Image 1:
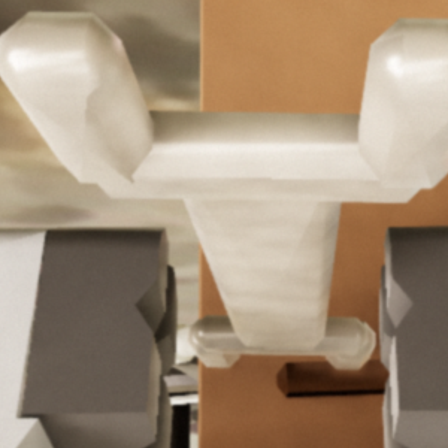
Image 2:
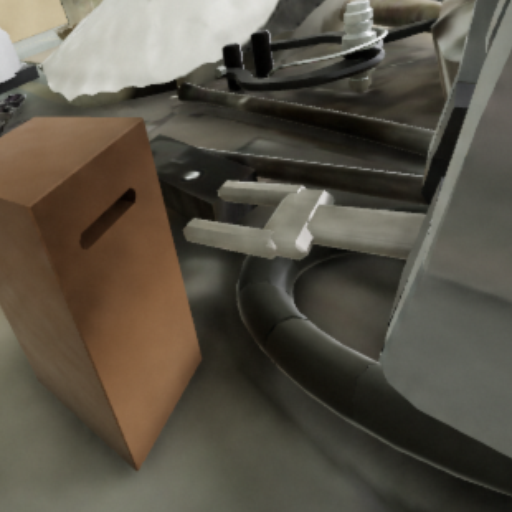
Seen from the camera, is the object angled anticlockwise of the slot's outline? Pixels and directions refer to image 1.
No

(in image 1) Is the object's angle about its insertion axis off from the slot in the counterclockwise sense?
No.

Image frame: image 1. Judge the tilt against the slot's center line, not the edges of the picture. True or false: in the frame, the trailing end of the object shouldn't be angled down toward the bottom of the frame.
True

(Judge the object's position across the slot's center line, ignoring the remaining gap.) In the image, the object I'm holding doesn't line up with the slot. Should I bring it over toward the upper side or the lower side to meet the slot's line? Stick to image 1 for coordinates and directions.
upper

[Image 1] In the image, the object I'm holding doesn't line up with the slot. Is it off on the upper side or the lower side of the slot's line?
lower

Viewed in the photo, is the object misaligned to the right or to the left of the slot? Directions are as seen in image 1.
Left

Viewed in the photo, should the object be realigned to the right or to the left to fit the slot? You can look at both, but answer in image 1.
Right

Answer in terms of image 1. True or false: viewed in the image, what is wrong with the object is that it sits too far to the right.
False
